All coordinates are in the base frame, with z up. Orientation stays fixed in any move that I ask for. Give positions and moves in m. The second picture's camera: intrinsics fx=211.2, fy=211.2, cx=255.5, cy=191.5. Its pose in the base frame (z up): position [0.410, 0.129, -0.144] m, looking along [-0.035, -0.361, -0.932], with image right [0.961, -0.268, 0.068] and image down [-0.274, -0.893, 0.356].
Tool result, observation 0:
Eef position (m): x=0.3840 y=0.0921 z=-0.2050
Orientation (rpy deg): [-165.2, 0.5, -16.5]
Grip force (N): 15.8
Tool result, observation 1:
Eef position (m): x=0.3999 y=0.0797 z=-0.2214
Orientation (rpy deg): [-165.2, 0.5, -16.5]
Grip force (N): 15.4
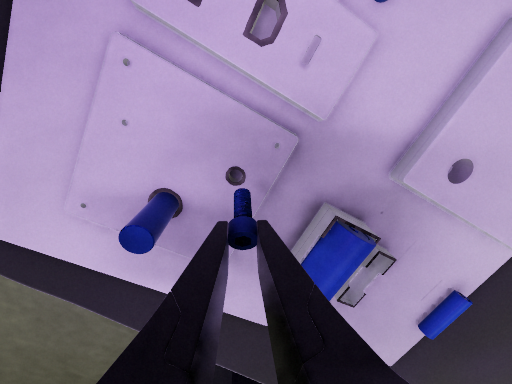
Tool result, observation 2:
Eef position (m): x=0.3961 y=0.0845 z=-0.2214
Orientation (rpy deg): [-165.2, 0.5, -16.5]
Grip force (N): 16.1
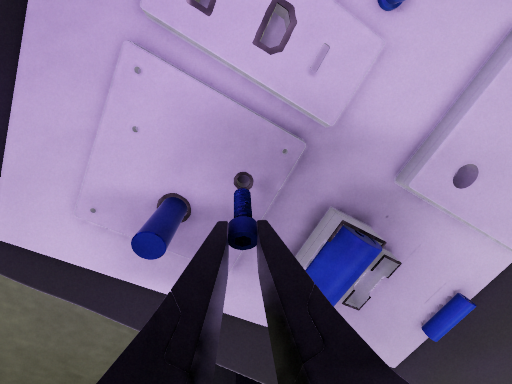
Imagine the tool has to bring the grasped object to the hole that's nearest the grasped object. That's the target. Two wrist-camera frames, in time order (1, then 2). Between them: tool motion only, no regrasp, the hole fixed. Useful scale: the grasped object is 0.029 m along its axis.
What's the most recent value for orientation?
[-165.2, 0.5, -16.5]
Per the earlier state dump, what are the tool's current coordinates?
x=0.3961 y=0.0845 z=-0.2214
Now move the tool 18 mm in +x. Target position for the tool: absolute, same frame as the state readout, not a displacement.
x=0.4141 y=0.0845 z=-0.2214
